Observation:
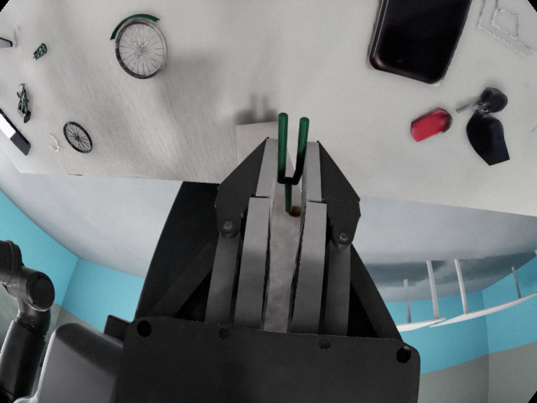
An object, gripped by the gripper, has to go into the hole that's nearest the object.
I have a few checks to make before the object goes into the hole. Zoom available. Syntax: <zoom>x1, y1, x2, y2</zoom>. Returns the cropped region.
<zoom>220, 150, 320, 250</zoom>
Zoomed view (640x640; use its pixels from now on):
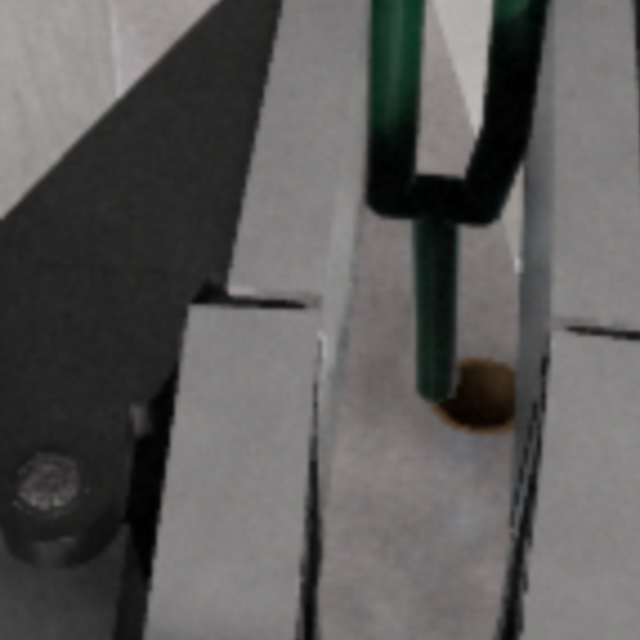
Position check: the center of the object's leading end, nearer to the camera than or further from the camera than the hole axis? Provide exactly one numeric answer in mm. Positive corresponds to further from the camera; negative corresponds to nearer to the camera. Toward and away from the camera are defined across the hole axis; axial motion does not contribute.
-2.8
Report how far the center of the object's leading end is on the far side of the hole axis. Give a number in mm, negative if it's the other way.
-2.8
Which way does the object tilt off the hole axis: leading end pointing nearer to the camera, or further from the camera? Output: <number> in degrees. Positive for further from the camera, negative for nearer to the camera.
0
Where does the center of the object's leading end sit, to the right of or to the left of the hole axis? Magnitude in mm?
4.8 mm left
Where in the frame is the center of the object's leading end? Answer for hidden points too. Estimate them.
(435, 390)
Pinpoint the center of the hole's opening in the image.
(479, 395)
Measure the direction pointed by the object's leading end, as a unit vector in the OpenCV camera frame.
[0.03, 0.61, 0.80]
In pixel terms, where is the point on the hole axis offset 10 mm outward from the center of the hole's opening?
(486, 342)
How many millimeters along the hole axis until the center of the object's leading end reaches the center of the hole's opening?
4.2 mm
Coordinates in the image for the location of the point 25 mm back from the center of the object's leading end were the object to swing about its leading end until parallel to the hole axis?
(449, 239)
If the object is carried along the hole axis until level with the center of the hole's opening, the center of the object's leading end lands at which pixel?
(433, 411)
